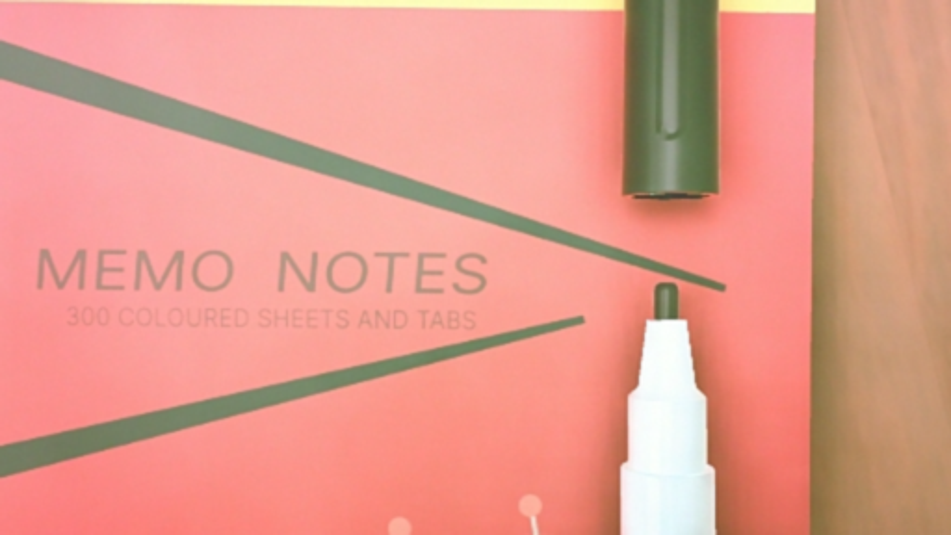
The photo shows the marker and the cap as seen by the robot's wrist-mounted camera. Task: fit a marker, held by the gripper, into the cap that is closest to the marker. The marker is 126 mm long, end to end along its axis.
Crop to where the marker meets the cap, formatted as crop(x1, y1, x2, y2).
crop(490, 130, 830, 470)
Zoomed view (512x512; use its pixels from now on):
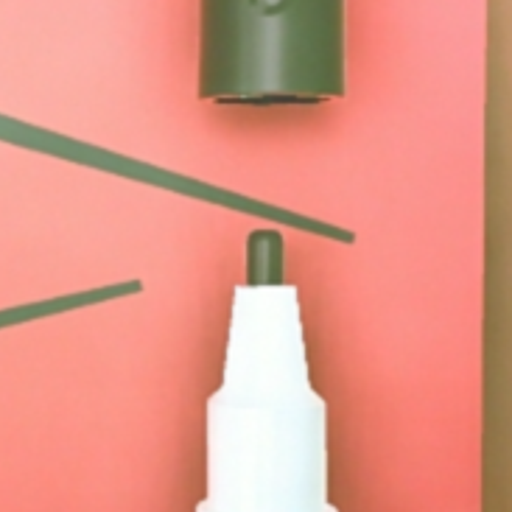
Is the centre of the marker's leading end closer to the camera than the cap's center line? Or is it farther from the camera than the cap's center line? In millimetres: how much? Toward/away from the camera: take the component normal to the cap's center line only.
Hard to tell from this view: probably between 5 mm closer and 10 mm farther. I'd look again from closer, or from another side.
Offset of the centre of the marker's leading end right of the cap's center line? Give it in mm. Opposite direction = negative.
-1
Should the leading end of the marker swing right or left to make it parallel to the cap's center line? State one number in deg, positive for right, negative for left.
1
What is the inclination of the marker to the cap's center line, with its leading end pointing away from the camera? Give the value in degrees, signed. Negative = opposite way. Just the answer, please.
0
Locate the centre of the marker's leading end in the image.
x=265, y=229
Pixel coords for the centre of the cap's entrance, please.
x=270, y=100
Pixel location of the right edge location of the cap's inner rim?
x=332, y=99
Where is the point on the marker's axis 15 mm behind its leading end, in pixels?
x=265, y=372
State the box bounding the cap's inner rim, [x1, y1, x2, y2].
[210, 95, 331, 104]
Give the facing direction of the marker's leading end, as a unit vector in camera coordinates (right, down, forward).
[0.00, -1.00, 0.01]
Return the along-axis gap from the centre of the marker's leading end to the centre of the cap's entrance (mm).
13
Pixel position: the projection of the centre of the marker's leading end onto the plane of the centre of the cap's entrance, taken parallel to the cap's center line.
x=265, y=101
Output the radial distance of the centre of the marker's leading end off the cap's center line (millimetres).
2
